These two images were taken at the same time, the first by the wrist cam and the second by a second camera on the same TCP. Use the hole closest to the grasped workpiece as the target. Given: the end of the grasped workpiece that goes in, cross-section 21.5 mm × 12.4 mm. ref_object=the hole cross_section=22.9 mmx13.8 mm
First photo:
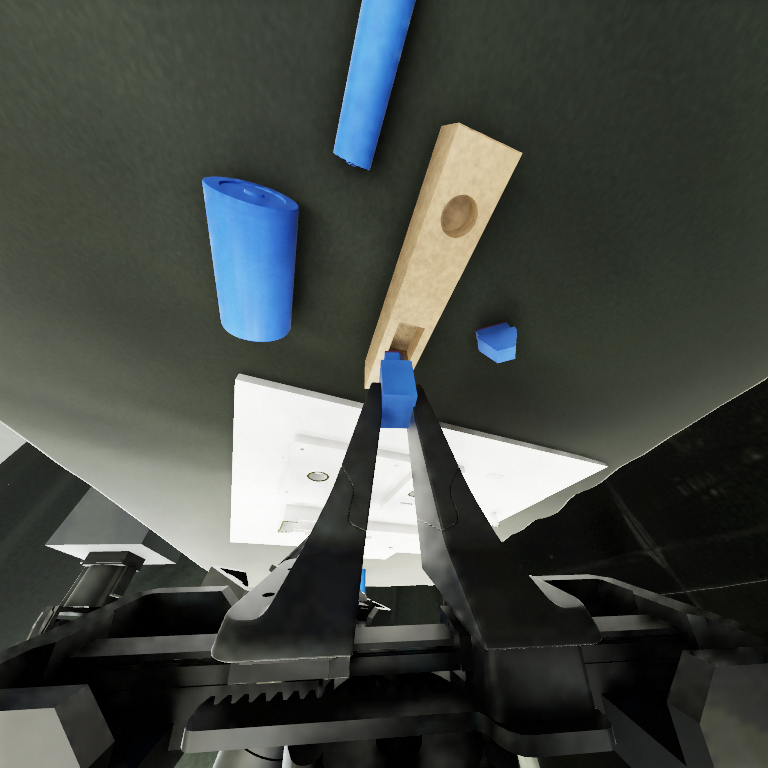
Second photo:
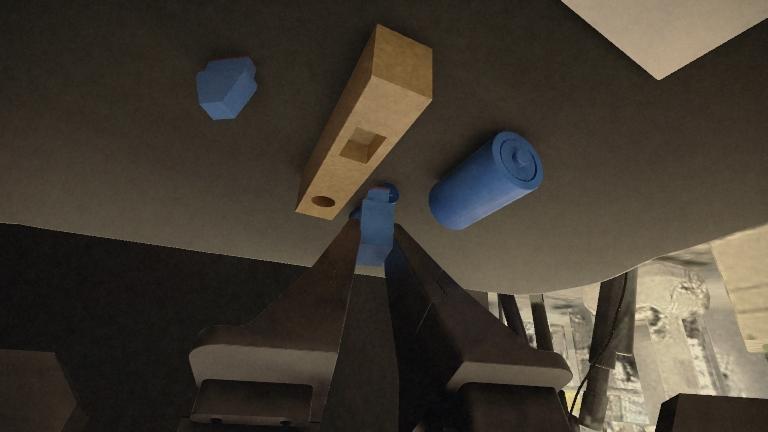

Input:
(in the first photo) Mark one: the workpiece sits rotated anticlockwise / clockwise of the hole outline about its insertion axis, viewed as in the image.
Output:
anticlockwise
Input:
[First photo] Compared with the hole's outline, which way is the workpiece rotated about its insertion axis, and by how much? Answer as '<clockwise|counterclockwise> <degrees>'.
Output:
counterclockwise 13.2
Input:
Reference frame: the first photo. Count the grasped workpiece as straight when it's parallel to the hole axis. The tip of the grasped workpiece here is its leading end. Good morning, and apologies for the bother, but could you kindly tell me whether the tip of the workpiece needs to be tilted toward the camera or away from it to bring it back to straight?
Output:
Away
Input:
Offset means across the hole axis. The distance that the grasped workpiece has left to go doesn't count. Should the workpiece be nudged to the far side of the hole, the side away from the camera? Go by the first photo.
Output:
Yes
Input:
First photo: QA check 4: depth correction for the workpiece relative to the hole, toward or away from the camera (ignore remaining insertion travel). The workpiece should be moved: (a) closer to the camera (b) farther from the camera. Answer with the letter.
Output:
b
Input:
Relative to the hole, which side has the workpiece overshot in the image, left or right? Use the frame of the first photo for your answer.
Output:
Left
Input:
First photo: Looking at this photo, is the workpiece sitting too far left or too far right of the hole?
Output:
It's sitting too far left.
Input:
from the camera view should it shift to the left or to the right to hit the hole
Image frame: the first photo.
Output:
to the right
